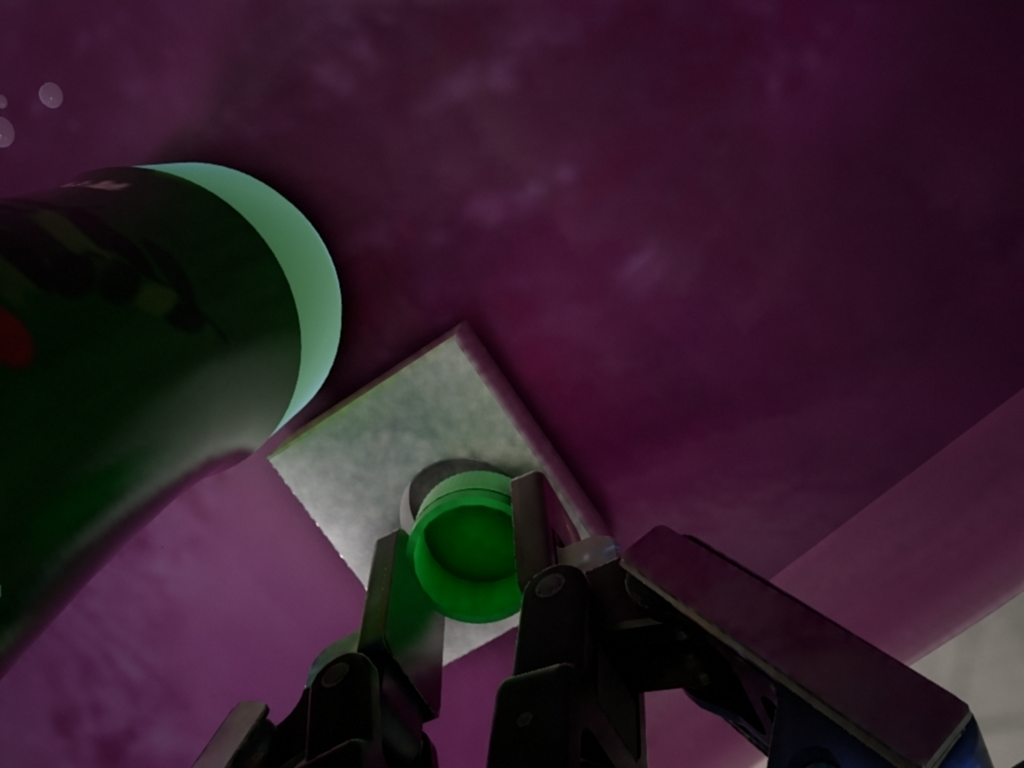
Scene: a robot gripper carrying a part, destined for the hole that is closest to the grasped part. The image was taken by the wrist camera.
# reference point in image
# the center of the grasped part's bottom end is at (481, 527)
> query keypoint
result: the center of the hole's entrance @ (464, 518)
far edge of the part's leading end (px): (463, 580)
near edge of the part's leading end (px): (500, 471)
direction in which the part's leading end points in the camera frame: [0.05, -0.29, 0.96]
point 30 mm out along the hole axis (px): (440, 581)
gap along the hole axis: 2.9 mm
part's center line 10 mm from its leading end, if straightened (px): (475, 546)
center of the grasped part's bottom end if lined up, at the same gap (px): (462, 523)
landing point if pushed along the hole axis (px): (483, 521)

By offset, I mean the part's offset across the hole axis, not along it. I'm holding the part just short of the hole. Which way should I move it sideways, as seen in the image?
Left.

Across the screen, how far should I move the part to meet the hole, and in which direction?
4.4 mm to the left

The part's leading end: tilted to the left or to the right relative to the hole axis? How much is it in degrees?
3° left

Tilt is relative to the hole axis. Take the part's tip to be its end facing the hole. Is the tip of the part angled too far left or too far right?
Too far left
